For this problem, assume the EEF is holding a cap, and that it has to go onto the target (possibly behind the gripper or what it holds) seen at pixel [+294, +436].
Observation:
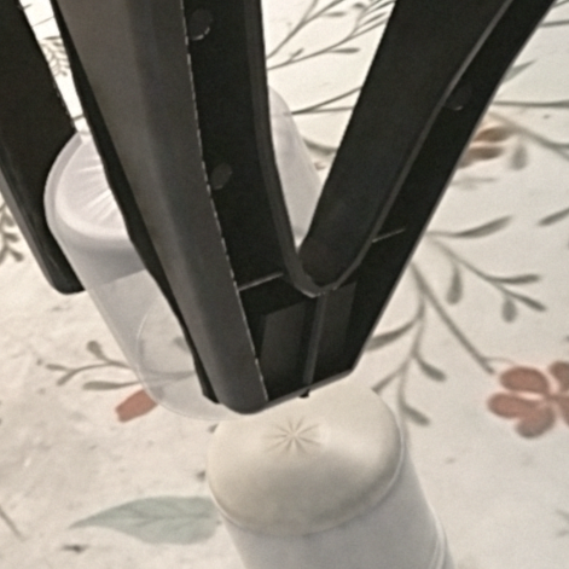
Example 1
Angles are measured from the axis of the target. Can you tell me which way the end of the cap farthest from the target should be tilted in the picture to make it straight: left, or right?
Right
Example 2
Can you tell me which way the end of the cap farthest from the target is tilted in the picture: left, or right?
Left
